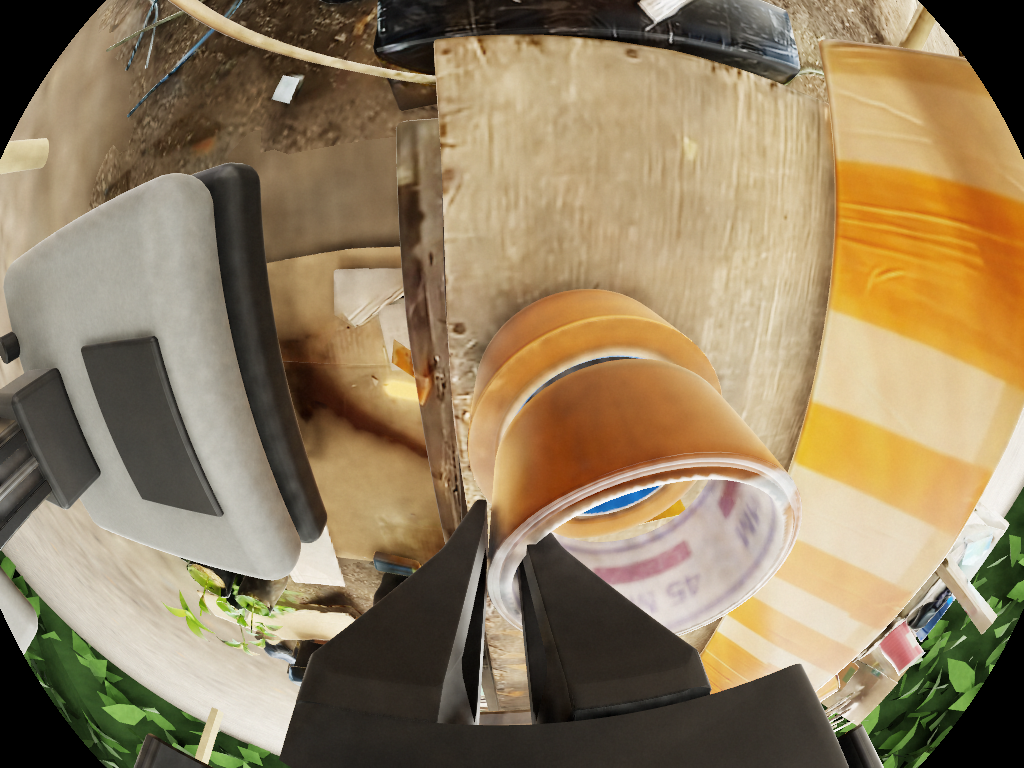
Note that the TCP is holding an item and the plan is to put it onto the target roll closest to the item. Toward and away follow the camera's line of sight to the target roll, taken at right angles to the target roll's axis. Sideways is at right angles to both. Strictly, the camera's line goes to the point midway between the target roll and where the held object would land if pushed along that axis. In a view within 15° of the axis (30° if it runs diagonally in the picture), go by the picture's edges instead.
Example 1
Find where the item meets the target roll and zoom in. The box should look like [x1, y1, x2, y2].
[280, 230, 800, 750]
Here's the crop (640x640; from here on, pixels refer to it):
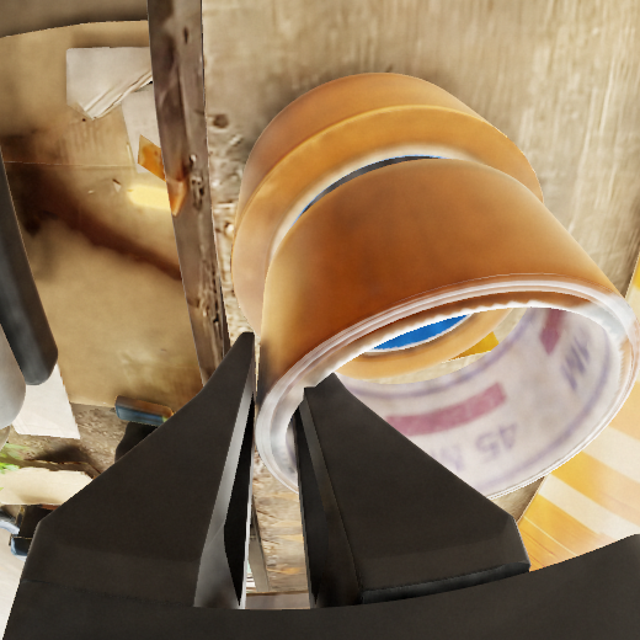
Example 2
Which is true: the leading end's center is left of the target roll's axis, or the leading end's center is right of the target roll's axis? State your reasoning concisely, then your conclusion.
Leading end at [417, 300], target roll at [399, 268]
Gap along the axis ≈ 18.3 mm
Pushed straight on, it lands at [402, 264]
Its miss has a component of 4.2 px right
Scale that way ≈ 3.14 px/mm
Offset = 4.2 / 3.14 = 1.3 mm
Answer: right
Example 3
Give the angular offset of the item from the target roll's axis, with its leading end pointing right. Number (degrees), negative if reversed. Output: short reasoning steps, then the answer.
Leading end at [417, 300]
30 mm back along its center line: [439, 380]
If it were straight, that would be at [449, 376]
The difference has a component of 11.1 px left
At about 4.18 px/mm, that's 11.1 / 4.18 = 2.7 mm
Its back end leans asin(2.7 / 30) = 5° that way, so its leading end points right
Answer: 5
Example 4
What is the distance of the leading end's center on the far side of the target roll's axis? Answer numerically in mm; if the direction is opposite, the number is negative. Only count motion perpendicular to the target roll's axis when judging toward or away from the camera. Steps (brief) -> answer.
Leading end at [417, 300], target roll at [399, 268]
Gap along the axis ≈ 18.3 mm
Pushed straight on, it lands at [402, 264]
Its miss has a component of 2.6 px toward the camera
Scale that way ≈ 2.45 px/mm
Offset = 2.6 / 2.45 = 1.1 mm
Answer: -1.1
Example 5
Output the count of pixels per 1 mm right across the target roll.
3.1
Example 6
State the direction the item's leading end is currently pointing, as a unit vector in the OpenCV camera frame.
[0.04, -0.47, 0.88]
